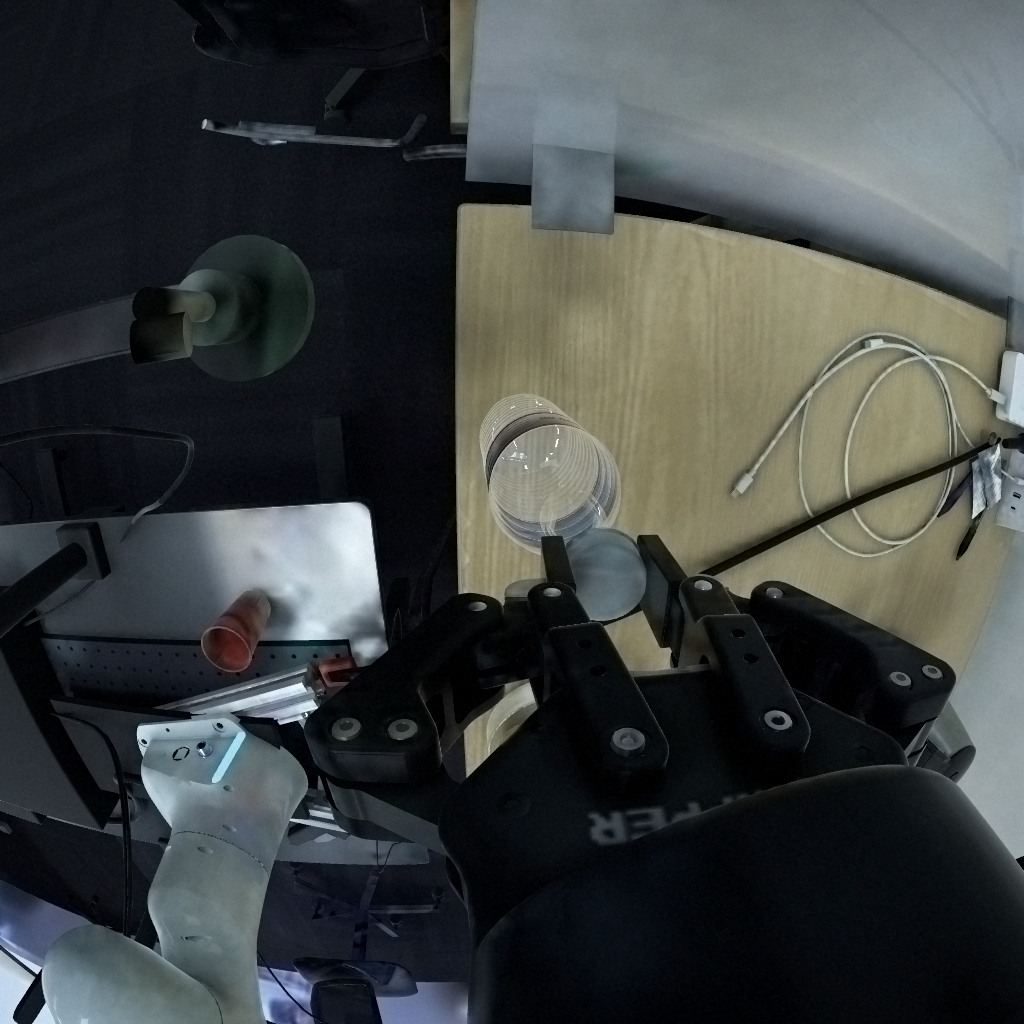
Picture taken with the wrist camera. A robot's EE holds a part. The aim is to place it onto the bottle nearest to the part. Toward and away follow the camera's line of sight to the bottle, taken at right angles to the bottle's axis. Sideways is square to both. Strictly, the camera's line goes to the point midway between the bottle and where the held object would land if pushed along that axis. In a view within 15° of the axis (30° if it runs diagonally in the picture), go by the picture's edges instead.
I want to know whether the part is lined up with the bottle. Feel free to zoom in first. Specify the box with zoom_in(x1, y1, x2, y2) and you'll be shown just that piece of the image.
zoom_in(530, 460, 700, 630)
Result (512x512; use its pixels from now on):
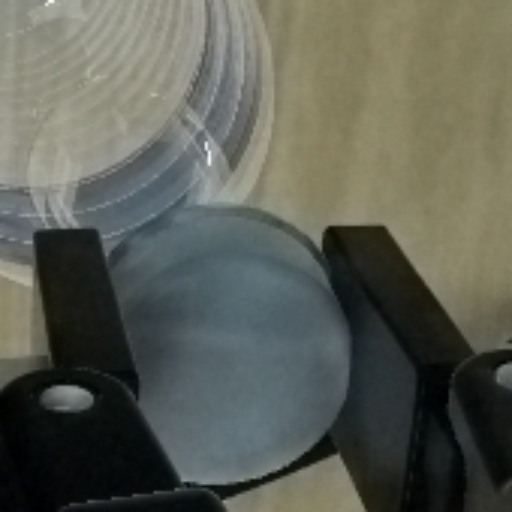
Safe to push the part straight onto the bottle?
No. Swing the part's back end 4° right and 3° away from the camera, pivoting on its leading end. Then push it straight on.
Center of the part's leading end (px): x=210, y=325
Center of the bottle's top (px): x=141, y=204
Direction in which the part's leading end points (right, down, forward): [-0.01, -0.34, 0.94]
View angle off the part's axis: 28°
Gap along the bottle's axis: 36.0 mm
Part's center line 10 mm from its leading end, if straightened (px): x=234, y=367
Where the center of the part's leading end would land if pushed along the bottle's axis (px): x=142, y=206
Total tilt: 5°
